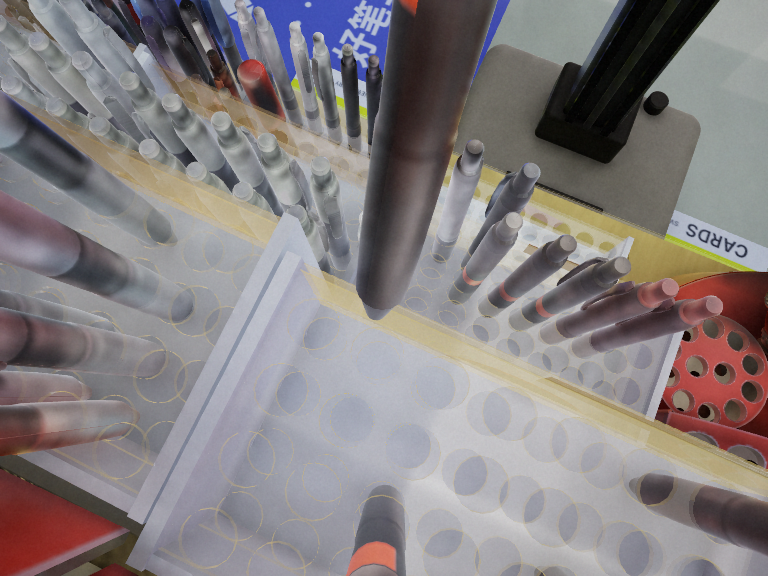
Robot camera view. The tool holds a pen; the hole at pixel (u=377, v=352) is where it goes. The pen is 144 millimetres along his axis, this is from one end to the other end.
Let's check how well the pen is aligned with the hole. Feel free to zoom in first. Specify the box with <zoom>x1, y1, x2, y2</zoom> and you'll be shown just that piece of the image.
<zoom>270, 230, 460, 420</zoom>
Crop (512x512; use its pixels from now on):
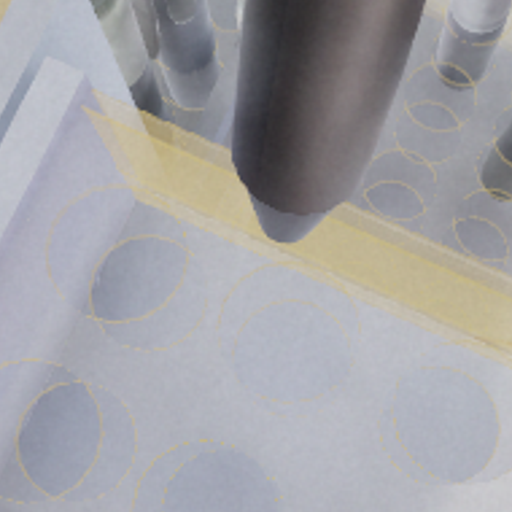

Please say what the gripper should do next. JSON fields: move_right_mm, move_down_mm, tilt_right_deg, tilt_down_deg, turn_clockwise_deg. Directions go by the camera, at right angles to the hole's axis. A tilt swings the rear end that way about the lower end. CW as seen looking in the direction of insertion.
{"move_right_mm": 0.4, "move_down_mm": 6.5, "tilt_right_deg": -5, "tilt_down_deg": 13, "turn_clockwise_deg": 0}
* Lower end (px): (284, 226)
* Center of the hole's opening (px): (289, 330)
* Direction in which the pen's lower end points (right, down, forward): [-0.10, 0.45, 0.89]

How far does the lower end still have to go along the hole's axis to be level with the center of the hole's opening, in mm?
Unclear from nearly end-on: probably 12 to 26 mm. A side view would settle it.
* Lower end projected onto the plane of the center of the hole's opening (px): (285, 258)
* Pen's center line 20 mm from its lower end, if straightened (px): (282, 170)
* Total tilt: 14 deg
